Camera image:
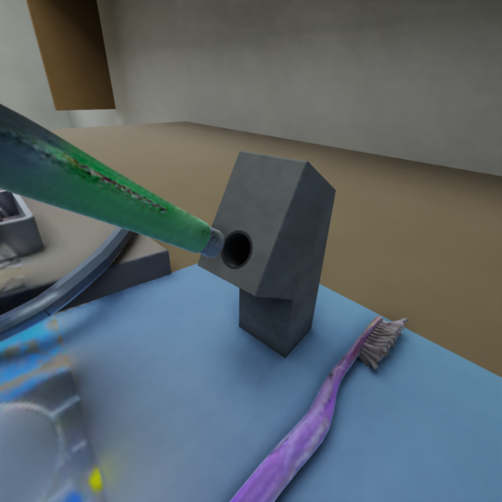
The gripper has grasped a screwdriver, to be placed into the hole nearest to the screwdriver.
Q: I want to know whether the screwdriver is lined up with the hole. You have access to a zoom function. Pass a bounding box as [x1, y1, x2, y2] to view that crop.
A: [80, 160, 280, 360]
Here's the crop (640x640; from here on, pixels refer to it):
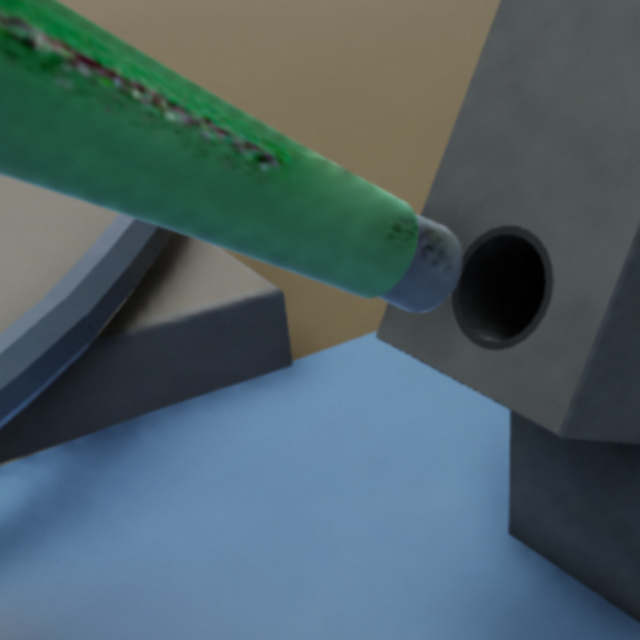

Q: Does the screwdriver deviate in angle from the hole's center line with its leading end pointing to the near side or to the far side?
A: Near side

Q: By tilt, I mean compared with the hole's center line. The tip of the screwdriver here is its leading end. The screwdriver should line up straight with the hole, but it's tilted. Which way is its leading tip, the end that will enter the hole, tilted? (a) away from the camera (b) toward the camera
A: b

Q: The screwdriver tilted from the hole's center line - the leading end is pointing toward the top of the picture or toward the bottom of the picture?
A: Down

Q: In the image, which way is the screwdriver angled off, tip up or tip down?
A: Tip down

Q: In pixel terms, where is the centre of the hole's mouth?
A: (500, 287)

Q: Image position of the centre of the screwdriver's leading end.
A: (436, 273)

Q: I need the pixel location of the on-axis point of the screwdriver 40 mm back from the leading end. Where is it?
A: (64, 107)

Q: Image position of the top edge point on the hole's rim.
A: (515, 234)

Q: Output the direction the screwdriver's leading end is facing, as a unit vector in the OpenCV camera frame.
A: [0.60, 0.29, 0.74]

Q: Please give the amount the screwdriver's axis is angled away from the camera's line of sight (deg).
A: 49°

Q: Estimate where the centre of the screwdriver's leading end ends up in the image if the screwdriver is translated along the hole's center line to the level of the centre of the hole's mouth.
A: (501, 291)
